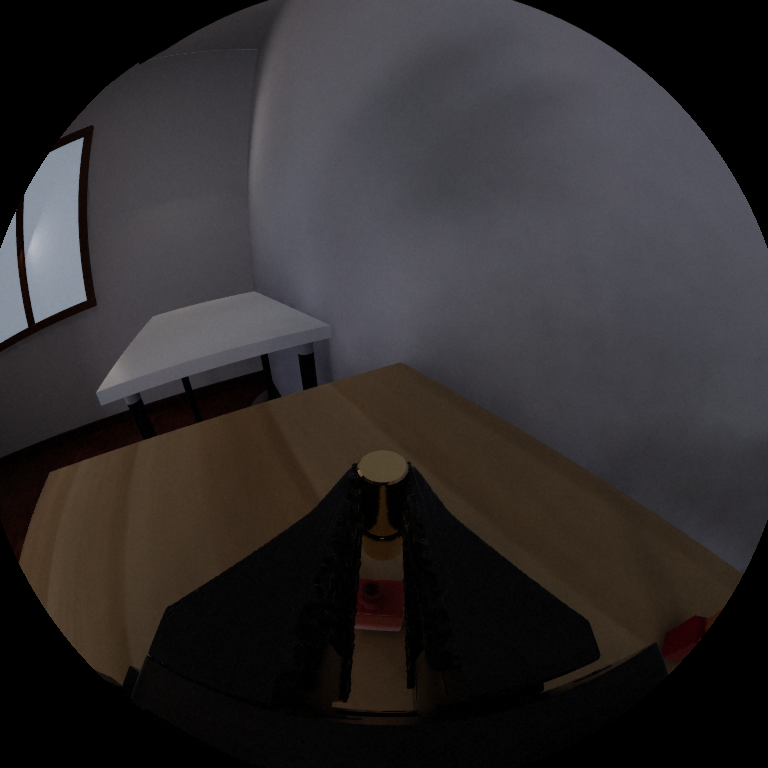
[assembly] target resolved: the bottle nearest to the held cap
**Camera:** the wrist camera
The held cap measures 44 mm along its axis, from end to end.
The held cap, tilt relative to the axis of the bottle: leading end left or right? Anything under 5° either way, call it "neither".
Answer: neither

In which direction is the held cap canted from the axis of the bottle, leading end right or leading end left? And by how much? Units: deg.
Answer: 0°

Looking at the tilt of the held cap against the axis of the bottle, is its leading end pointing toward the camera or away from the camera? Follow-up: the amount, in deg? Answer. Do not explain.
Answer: toward, 1°

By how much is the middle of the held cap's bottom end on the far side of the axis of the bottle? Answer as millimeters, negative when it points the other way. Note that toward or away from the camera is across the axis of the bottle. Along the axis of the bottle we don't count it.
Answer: 9
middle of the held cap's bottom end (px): (383, 542)
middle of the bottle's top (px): (371, 589)
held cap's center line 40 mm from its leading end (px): (382, 473)
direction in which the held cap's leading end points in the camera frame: [0.00, 0.89, 0.45]
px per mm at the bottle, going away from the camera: 1.8
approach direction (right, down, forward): [0.00, 0.89, 0.46]
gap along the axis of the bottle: 33 mm
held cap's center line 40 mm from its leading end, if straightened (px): (382, 475)
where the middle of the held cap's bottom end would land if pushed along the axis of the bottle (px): (383, 573)
